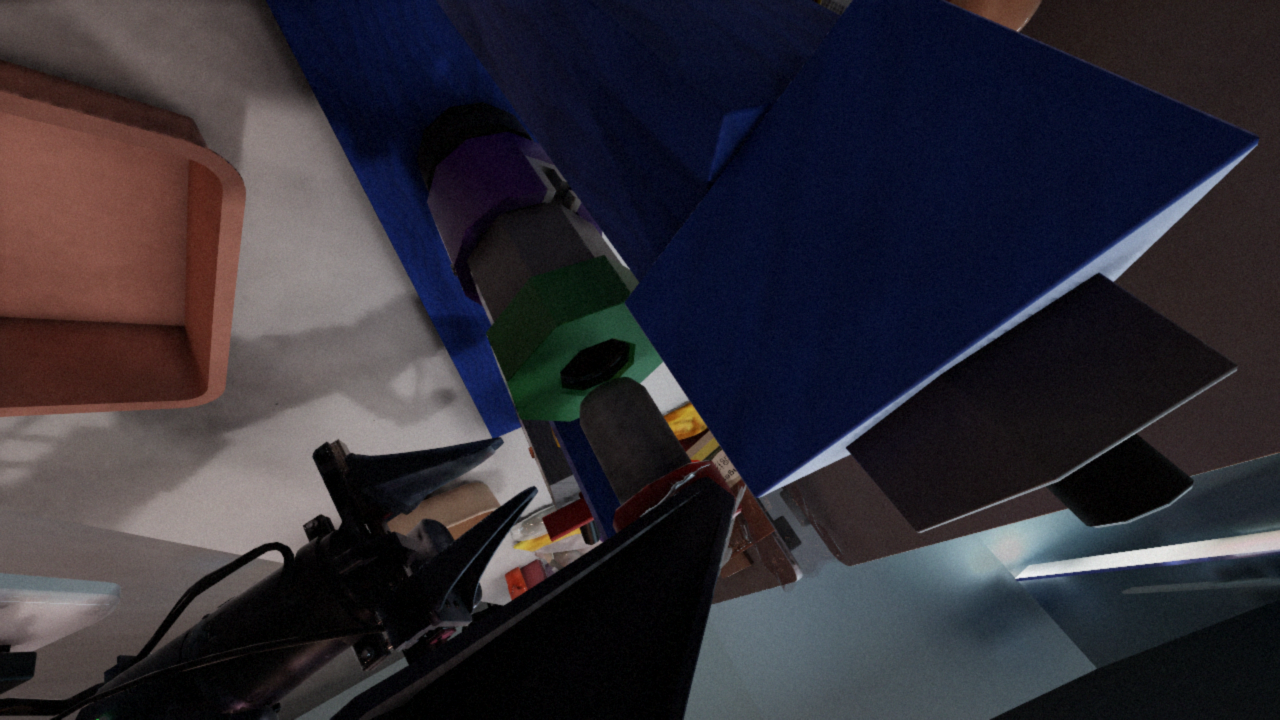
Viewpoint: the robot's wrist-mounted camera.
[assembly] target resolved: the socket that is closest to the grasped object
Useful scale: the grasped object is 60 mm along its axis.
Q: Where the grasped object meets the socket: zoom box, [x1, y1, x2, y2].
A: [420, 260, 680, 520]
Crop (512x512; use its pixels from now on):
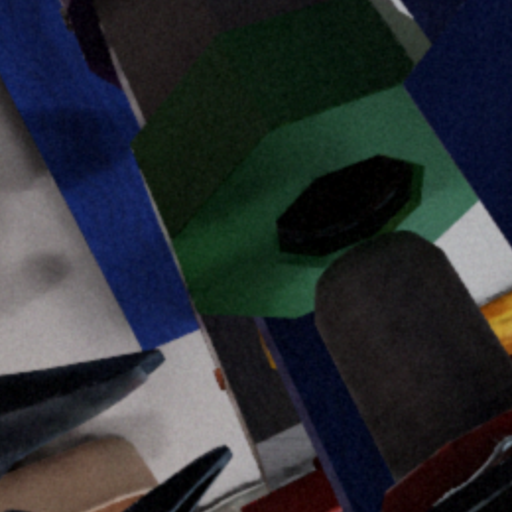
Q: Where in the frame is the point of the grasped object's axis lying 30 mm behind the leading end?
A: x=454, y=419
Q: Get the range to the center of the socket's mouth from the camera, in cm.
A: 15.0 cm
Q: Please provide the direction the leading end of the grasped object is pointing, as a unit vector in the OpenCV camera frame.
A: [-0.48, -0.75, 0.45]
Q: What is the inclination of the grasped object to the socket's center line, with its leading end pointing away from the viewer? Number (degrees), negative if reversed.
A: -1
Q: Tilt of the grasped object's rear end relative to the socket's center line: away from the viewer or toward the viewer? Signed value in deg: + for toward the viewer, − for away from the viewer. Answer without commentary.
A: -1
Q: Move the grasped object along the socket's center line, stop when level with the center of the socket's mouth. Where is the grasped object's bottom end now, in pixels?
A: x=337, y=212
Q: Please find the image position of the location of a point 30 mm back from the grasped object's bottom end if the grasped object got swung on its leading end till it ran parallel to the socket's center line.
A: x=453, y=419
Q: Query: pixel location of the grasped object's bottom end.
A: x=368, y=267
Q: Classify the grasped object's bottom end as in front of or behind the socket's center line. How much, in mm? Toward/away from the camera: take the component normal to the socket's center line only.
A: In front, 2 mm
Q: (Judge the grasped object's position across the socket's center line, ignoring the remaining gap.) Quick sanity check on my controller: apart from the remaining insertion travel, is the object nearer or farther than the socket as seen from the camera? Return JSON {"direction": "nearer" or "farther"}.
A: {"direction": "nearer"}
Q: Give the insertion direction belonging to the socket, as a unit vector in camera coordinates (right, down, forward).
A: [-0.48, -0.75, 0.46]
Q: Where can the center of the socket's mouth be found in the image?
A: x=350, y=212
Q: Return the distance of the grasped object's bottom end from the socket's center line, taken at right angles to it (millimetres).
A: 3 mm
